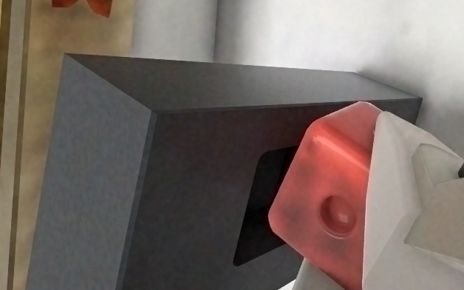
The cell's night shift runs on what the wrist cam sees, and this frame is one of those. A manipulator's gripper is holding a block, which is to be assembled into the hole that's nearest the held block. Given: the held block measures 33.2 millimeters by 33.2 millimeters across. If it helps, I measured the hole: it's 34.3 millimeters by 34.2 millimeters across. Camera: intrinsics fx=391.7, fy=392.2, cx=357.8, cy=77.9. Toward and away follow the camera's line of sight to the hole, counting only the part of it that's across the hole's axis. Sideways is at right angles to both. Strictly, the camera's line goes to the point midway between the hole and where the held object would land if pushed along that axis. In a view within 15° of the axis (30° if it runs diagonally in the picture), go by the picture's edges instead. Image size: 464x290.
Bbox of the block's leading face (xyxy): [259, 96, 362, 224]
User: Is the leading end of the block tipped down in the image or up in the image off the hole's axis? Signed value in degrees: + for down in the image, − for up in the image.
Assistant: -5
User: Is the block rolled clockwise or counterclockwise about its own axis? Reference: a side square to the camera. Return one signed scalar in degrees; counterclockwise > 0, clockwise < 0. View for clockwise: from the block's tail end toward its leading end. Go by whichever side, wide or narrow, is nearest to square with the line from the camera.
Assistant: 30
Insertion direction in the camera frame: [-0.80, -0.30, 0.52]
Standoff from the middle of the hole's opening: 6.4 mm
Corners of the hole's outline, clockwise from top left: (260, 152), (337, 138), (311, 231), (230, 270)
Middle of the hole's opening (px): (289, 197)
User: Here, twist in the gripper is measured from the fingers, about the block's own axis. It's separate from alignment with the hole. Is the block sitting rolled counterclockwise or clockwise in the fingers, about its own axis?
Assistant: Counterclockwise
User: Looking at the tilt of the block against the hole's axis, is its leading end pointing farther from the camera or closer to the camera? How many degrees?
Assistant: Closer, 16°
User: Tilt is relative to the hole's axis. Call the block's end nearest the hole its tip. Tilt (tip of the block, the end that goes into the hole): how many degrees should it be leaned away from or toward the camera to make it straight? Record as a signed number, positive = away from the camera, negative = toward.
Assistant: 16°
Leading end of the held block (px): (315, 154)
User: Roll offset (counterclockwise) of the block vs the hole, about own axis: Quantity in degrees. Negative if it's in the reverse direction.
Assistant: 3
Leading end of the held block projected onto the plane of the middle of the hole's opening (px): (298, 145)
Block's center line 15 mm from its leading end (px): (359, 185)
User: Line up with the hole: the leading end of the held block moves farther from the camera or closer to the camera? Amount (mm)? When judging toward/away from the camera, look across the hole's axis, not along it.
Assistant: Farther, 10.0 mm
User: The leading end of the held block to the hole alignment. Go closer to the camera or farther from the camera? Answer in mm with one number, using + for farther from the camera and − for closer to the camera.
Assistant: 10.0
